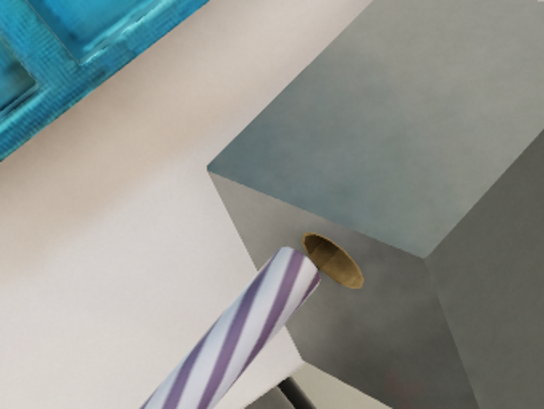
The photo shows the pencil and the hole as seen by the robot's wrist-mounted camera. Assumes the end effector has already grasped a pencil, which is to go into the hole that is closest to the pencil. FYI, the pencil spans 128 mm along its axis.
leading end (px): (300, 264)
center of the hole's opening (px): (332, 260)
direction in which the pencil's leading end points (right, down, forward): [0.66, -0.68, 0.31]
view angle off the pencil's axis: 66°
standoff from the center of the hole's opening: 2.2 mm
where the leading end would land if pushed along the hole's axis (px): (310, 253)

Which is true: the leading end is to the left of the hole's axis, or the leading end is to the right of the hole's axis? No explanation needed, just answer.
left

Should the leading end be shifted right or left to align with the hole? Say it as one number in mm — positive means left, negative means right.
-2.9

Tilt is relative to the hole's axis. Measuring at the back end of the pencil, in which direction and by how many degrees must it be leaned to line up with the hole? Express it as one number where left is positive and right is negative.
+2°

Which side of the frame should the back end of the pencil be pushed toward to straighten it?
Left

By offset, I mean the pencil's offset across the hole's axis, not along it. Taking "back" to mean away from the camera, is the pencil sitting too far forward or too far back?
too far back

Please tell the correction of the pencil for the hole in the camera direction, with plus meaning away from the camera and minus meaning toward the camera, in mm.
-3.4 mm
